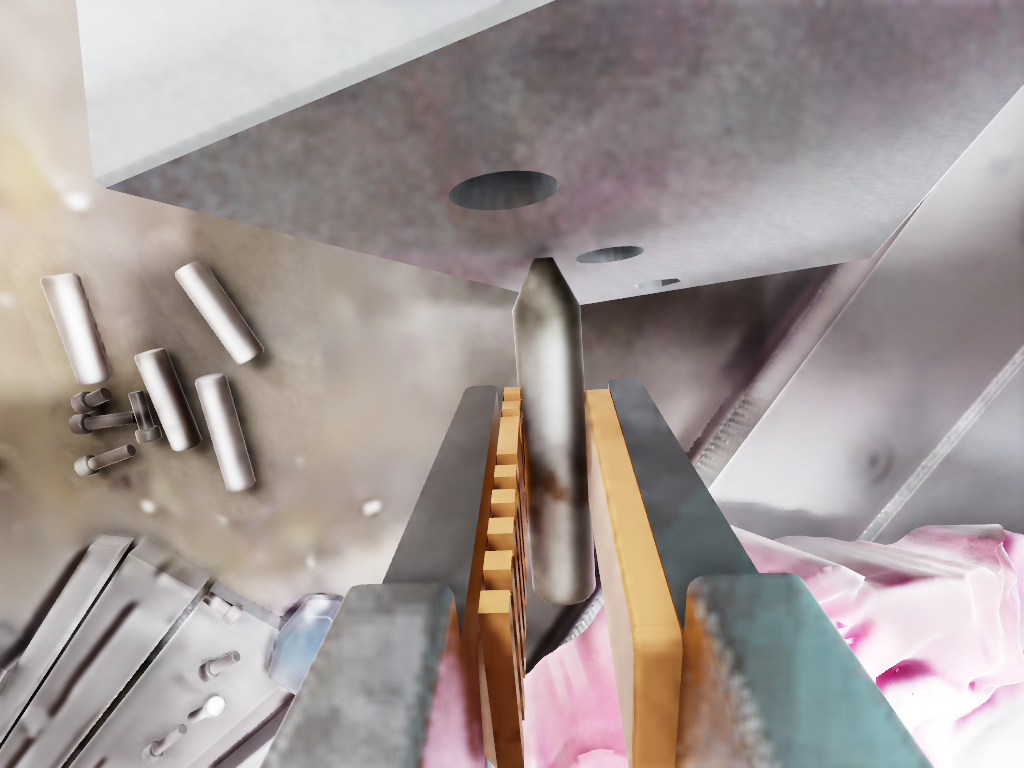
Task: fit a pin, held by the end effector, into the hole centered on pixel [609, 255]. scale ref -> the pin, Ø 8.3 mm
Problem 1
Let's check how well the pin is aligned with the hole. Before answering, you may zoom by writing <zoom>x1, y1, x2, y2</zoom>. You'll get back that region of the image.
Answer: <zoom>360, 170, 690, 500</zoom>
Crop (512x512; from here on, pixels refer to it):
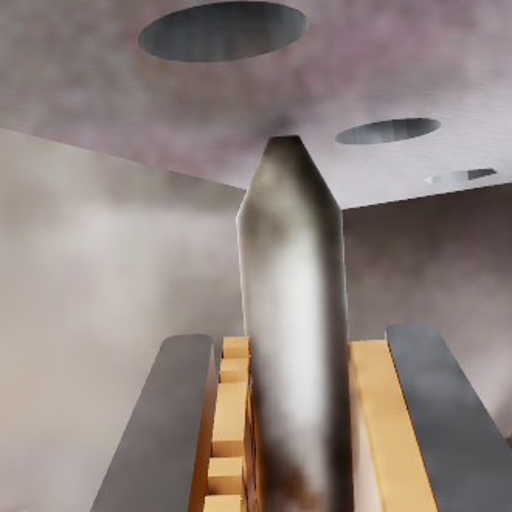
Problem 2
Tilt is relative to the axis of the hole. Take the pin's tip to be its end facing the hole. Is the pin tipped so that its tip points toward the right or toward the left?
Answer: Its tip points toward the right.
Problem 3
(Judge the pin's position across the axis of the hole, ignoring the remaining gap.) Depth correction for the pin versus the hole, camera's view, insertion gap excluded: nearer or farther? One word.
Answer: farther
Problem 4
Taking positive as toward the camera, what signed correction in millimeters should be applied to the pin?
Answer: -7.7 mm
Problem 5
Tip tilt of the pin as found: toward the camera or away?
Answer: As found, the tip is tilted 9° toward the camera.
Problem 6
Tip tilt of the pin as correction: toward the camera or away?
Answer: As correction, the tip should be tilted 9° away from the camera.
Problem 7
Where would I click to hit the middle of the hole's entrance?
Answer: [387, 132]
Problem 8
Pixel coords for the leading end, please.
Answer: [283, 136]
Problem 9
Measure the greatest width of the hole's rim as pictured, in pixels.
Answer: 109
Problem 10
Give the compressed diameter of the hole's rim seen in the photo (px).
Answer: 22
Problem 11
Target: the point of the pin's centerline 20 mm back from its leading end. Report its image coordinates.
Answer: [299, 384]
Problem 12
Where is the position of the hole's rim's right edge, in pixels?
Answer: [441, 125]
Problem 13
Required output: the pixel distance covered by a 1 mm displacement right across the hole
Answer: 11.8
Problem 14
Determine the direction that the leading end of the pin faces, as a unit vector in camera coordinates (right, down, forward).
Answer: [-0.07, -0.98, -0.16]
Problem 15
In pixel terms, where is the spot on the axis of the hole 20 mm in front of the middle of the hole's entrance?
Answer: [410, 363]
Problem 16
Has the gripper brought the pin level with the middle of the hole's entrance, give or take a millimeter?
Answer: Yes
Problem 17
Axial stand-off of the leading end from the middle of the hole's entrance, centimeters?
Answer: 0.09 cm
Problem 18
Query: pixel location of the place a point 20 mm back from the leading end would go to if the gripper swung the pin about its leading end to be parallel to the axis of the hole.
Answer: [309, 390]
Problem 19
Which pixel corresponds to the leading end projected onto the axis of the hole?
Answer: [388, 143]
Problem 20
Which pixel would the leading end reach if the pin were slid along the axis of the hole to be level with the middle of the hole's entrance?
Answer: [282, 125]
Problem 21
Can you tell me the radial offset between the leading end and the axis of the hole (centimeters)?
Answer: 1.14
